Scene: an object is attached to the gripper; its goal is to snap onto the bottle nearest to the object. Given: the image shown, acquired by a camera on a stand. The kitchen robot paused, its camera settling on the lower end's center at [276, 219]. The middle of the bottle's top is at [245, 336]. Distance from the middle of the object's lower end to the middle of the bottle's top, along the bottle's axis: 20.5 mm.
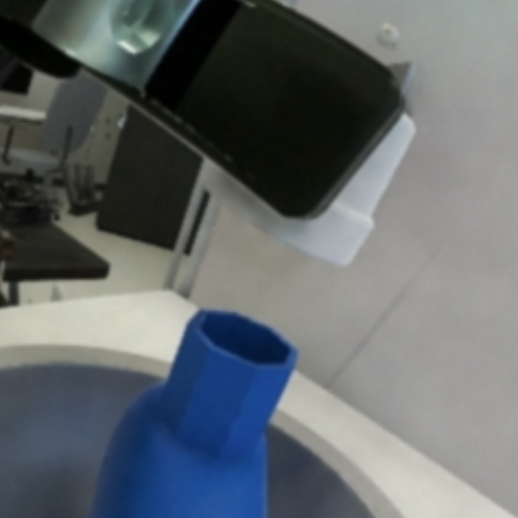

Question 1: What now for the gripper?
Tilt the object's top 9° left and 3° away from the camera, pivoting on its lower end. Move the object 2.3 mm right and 2.4 mm away from the camera. Then push it straight on.

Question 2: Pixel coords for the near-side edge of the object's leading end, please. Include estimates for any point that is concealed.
[267, 235]

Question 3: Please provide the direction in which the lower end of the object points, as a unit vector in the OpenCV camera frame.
[-0.45, 0.77, 0.45]

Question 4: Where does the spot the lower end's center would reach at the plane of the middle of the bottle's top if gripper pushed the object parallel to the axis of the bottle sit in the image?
[230, 336]
